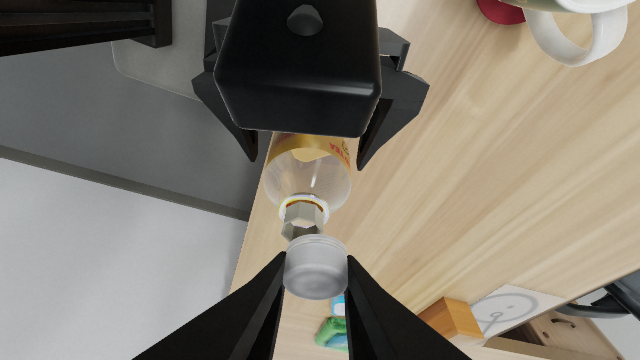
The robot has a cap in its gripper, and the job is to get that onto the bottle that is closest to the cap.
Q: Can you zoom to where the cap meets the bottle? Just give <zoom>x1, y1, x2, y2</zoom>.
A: <zoom>250, 170, 400, 320</zoom>
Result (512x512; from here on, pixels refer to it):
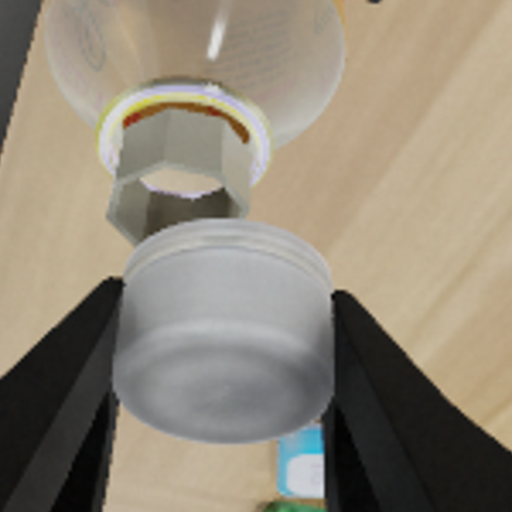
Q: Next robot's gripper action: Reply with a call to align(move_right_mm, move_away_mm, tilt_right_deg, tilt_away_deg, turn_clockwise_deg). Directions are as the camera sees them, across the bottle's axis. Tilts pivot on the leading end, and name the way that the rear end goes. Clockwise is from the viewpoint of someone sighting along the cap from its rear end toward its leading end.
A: align(-8.5, 4.8, 0, -1, 0)
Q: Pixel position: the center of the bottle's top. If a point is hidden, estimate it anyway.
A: (177, 213)
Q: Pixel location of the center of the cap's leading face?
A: (227, 286)
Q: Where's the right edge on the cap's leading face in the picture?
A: (332, 293)
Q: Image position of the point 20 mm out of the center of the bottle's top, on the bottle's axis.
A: (165, 322)
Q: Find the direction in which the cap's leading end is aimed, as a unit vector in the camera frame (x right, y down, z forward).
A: [0.03, -0.60, 0.80]
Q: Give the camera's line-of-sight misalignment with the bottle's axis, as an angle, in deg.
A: 50°
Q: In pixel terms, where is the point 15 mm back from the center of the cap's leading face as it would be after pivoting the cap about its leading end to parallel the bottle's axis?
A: (223, 387)
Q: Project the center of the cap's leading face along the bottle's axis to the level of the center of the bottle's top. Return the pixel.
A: (231, 196)
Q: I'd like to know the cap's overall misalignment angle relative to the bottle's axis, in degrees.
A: 1°
